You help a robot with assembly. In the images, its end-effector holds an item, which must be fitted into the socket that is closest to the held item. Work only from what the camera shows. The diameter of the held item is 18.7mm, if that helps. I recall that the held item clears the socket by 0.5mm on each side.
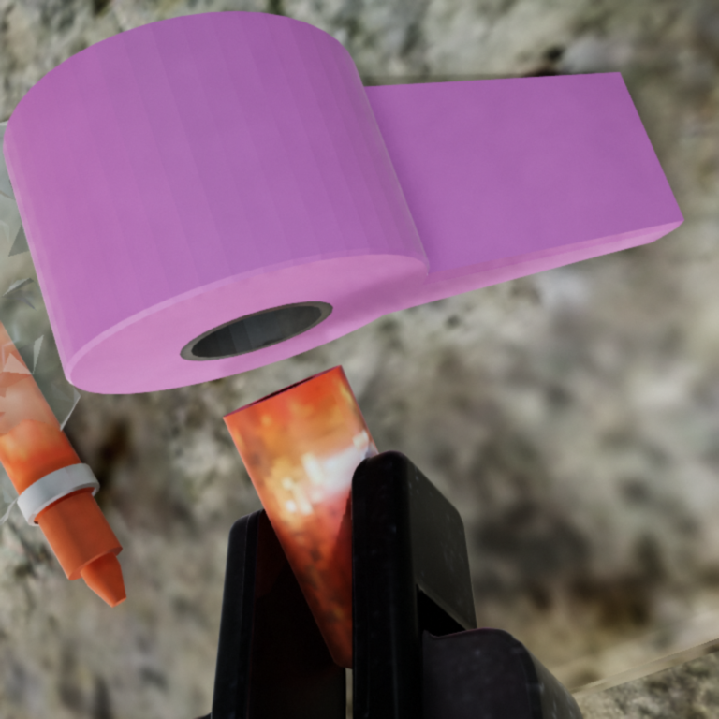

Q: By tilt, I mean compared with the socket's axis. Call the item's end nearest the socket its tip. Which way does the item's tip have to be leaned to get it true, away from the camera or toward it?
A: Away

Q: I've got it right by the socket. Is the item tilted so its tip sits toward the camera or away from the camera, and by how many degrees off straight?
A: Tip toward the camera, 10°

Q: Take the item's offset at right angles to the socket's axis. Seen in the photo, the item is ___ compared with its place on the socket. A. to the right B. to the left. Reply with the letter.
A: A

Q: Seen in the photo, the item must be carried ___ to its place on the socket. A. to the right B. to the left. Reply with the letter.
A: B

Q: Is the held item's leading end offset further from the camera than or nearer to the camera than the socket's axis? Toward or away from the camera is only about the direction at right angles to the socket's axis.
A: Further

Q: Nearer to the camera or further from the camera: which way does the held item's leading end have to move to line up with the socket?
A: Nearer

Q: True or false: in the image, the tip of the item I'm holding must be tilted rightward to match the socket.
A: True
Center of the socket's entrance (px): (258, 332)
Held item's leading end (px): (282, 390)
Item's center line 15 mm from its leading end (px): (323, 484)
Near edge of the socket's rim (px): (252, 316)
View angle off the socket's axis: 77 degrees
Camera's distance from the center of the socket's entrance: 10.4 cm
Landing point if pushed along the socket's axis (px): (263, 333)
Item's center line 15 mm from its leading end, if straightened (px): (314, 489)
